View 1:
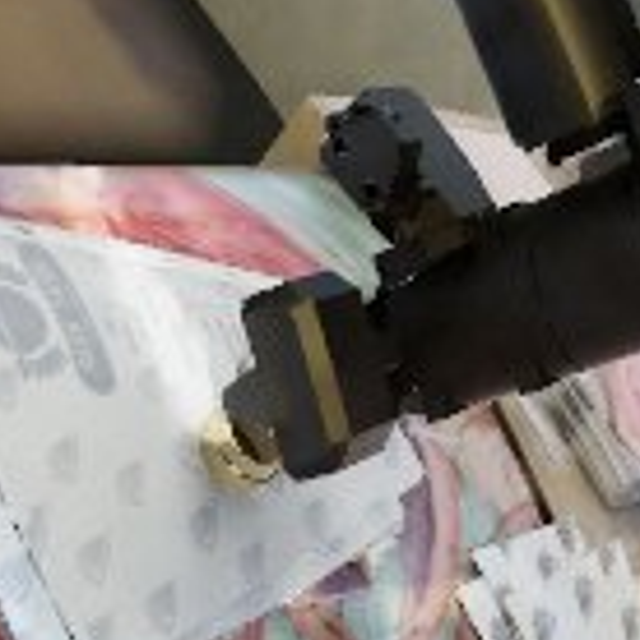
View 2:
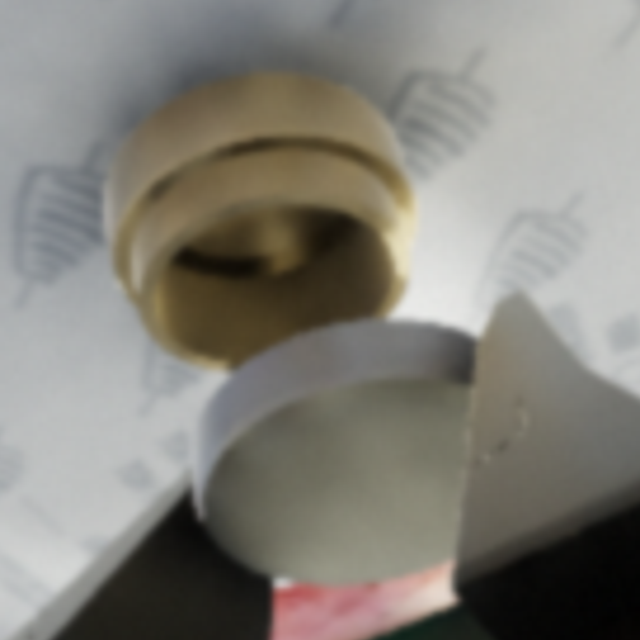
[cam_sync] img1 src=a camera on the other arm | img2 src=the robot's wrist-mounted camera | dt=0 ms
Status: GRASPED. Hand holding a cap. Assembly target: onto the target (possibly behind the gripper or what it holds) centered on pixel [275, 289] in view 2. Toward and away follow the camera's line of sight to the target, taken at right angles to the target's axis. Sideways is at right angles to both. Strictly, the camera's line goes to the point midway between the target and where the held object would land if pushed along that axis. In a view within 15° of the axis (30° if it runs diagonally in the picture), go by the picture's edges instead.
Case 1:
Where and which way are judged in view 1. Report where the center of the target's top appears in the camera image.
(254, 434)

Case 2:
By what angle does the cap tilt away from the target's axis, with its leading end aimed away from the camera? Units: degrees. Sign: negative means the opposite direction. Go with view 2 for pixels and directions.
6

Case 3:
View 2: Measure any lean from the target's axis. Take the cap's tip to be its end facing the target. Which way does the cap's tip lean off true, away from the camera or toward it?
Away

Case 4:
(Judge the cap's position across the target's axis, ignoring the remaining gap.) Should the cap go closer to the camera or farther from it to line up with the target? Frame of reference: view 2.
Closer

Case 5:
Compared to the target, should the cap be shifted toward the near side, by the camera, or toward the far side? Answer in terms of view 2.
Toward the near side, 3.6 mm.

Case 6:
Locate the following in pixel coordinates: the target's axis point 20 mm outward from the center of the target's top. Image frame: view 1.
(281, 407)

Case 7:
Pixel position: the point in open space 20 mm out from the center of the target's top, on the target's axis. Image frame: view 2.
(305, 426)

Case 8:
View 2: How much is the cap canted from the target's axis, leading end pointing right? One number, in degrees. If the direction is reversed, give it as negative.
2

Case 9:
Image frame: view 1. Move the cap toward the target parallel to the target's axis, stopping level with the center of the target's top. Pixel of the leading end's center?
(242, 424)

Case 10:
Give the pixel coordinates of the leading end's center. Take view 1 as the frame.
(270, 395)

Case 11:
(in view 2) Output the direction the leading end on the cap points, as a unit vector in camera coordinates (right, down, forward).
[-0.12, -0.72, 0.68]

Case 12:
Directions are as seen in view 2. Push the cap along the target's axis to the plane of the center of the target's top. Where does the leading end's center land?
(327, 296)

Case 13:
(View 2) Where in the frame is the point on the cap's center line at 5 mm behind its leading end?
(368, 469)

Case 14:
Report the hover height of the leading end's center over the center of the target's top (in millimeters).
20.6 mm

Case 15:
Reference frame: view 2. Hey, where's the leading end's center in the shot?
(361, 434)
